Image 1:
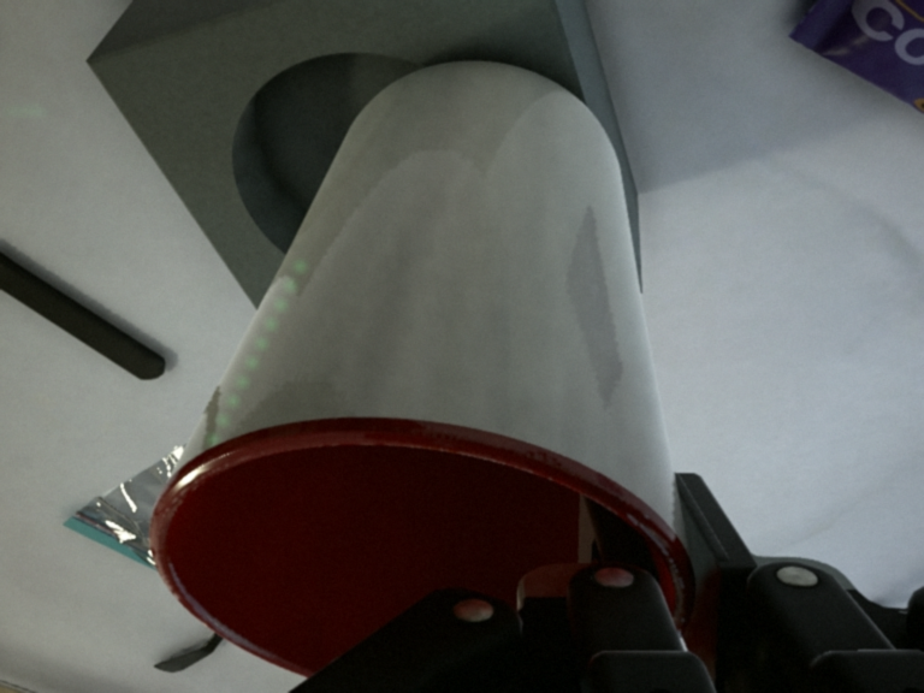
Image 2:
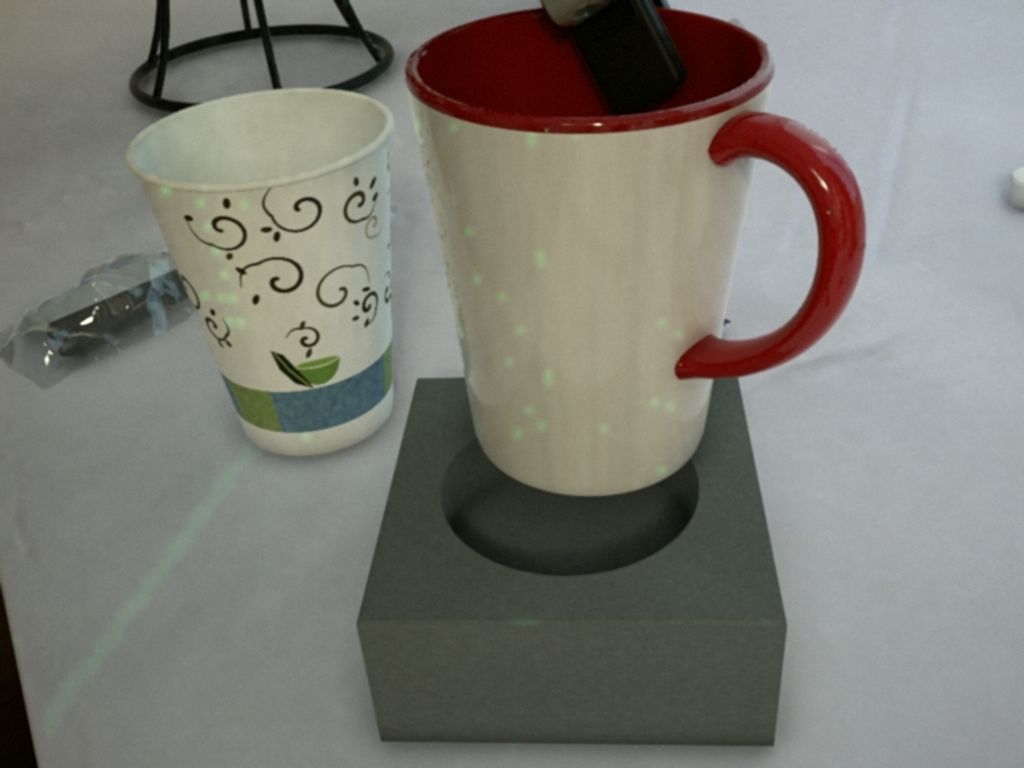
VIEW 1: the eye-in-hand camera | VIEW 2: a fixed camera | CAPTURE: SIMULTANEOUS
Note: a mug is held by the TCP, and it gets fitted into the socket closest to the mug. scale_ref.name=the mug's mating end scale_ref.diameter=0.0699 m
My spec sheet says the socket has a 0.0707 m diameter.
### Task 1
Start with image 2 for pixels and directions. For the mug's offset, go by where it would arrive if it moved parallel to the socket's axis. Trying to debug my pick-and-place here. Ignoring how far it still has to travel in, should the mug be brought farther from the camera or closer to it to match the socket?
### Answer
Closer
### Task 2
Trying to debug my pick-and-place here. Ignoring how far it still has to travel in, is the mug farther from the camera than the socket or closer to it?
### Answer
Farther
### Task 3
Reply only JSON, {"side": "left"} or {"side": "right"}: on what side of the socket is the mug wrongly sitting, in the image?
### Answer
{"side": "right"}
